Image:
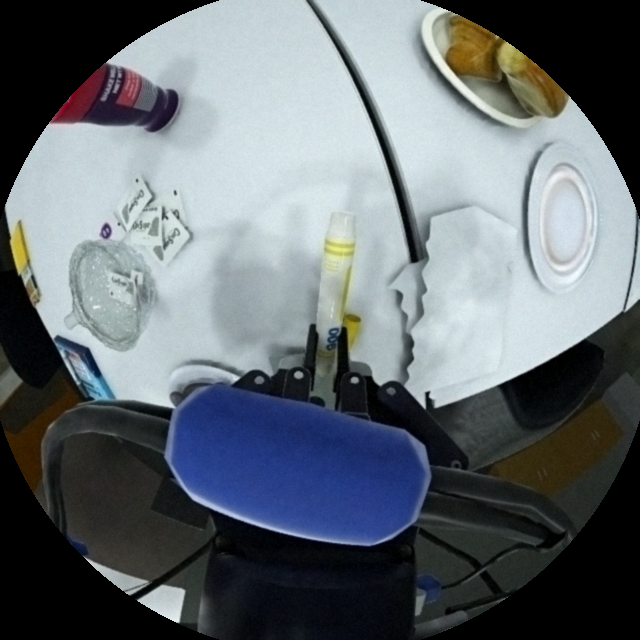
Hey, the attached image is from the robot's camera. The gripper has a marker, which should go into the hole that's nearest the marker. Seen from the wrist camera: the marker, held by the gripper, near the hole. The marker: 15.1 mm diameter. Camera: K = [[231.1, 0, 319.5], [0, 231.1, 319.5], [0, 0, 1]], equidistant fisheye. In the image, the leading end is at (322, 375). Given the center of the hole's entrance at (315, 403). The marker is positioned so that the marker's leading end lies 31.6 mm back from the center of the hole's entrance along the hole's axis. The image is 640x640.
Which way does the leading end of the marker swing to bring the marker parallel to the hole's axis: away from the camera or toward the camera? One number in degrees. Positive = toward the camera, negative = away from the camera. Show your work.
Leading end at (322, 375)
50 mm back along its center line: (329, 320)
If it were straight, that would be at (336, 316)
The difference has a component of 4.5 px toward the camera
At about 0.82 px/mm, that's 4.5 / 0.82 = 5.5 mm
Its back end leans asin(5.5 / 50) = 6° that way, so its leading end points away from the camera
So: 6

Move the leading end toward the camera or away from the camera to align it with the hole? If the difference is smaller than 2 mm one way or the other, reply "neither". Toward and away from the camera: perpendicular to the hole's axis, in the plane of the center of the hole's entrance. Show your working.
Leading end at (322, 375), hole at (315, 403)
Gap along the axis ≈ 31.6 mm
Pushed straight in, it lands at (315, 402)
Its miss has a component of 0.5 px away from the camera
Scale that way ≈ 0.93 px/mm
Offset = 0.5 / 0.93 = 0.5 mm
So: neither

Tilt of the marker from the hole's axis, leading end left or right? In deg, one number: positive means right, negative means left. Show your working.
Leading end at (322, 375)
50 mm back along its center line: (329, 320)
If it were straight, that would be at (336, 316)
The difference has a component of 5.7 px left
At about 1.69 px/mm, that's 5.7 / 1.69 = 3.4 mm
Its back end leans asin(3.4 / 50) = 4° that way, so its leading end points right
So: 4

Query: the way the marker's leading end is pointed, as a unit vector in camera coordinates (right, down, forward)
[-0.08, 0.81, 0.59]
